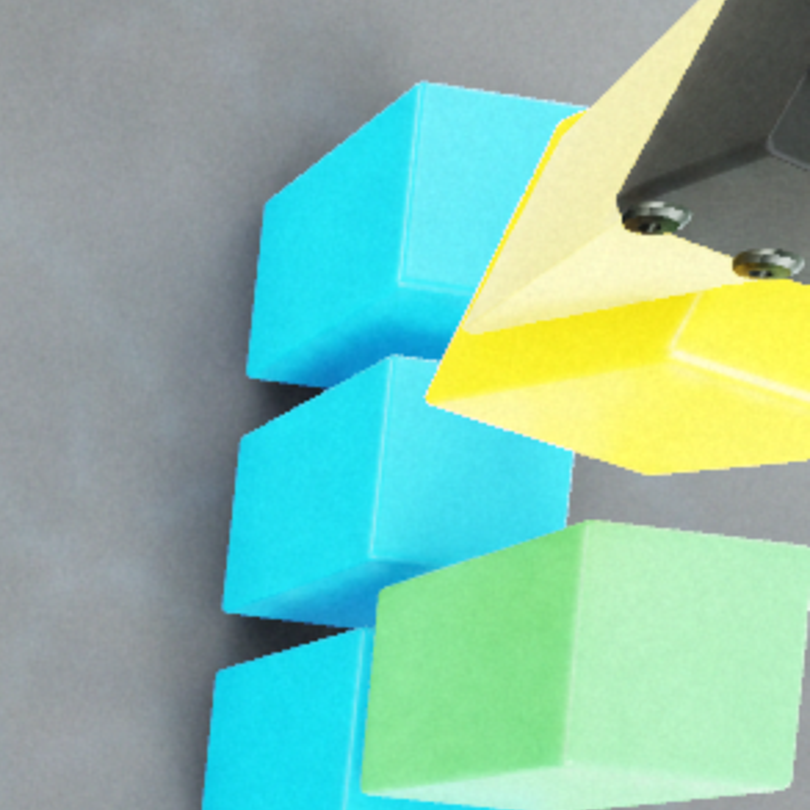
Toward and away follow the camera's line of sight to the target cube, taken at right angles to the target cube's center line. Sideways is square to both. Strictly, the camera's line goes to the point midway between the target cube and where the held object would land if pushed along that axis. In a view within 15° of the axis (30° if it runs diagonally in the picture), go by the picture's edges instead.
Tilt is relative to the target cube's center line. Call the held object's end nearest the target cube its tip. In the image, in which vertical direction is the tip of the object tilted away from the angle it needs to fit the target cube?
Up
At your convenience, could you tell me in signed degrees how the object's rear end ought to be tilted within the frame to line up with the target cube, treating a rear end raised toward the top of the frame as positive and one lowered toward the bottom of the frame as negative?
+13°
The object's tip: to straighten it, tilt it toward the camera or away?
Toward, by 11°.
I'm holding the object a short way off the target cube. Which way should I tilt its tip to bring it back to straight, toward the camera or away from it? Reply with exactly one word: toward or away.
toward
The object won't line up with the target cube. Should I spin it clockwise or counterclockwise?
Spin it 10° counterclockwise.
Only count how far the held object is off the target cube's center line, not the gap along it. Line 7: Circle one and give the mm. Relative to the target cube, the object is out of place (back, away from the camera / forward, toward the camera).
Forward, toward the camera, 18.3 mm
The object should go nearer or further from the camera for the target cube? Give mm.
Further, 18.3 mm.
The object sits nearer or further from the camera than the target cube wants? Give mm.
Nearer, 18.3 mm.
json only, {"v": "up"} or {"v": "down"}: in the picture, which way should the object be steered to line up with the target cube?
{"v": "down"}
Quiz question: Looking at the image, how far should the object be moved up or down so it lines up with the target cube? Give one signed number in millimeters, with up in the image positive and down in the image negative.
-12.5 mm
